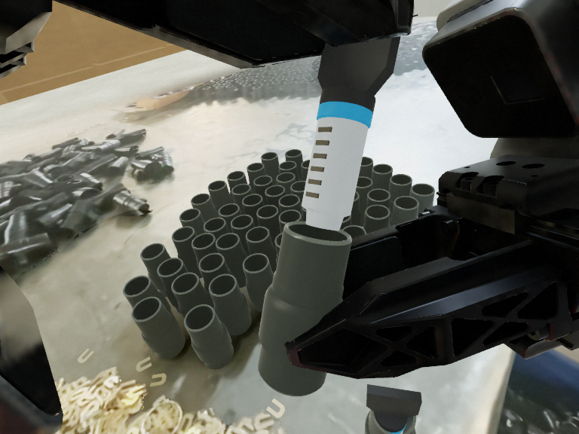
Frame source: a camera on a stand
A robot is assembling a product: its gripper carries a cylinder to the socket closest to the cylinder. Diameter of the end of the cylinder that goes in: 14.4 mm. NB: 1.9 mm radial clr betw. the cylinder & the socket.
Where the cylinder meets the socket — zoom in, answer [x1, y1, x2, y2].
[150, 0, 440, 290]
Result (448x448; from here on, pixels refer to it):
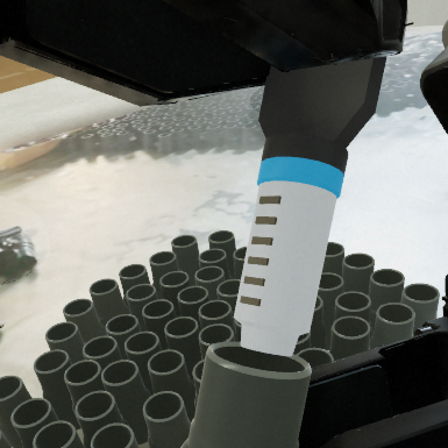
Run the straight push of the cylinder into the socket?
No. Tilt the cylinder's back end 8 deg closer to the camera, pivoting on its leading end. Move the cylinder 2.4 mm farther from the camera. Then push it straight in.
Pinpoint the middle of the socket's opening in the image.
(259, 356)
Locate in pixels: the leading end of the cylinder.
(266, 350)
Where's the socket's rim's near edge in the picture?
(256, 368)
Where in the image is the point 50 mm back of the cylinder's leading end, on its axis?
(319, 83)
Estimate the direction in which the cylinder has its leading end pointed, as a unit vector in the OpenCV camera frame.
[-0.19, 0.98, 0.08]
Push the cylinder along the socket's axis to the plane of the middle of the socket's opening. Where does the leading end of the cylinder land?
(264, 360)
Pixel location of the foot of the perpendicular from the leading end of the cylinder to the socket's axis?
(261, 346)
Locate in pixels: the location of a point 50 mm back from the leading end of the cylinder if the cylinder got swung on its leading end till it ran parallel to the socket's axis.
(319, 66)
